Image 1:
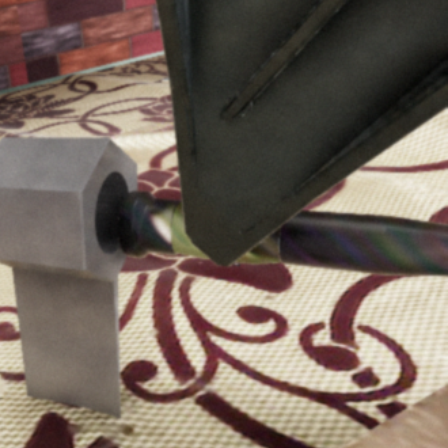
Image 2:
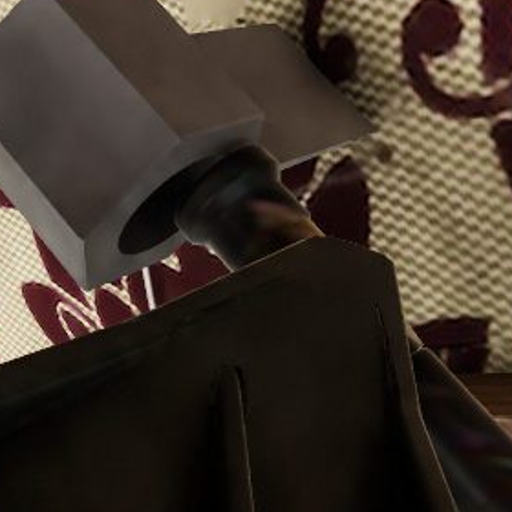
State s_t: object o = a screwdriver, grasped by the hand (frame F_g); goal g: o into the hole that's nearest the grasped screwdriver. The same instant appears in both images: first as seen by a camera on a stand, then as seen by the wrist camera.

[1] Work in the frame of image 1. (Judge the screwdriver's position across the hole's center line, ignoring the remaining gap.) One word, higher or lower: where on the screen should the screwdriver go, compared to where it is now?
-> higher

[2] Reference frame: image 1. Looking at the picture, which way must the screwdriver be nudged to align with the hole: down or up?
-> Up

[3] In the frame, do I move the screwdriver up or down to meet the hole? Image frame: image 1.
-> up

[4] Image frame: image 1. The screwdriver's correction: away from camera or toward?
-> Toward the camera.

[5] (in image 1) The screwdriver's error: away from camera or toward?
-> Away from the camera.
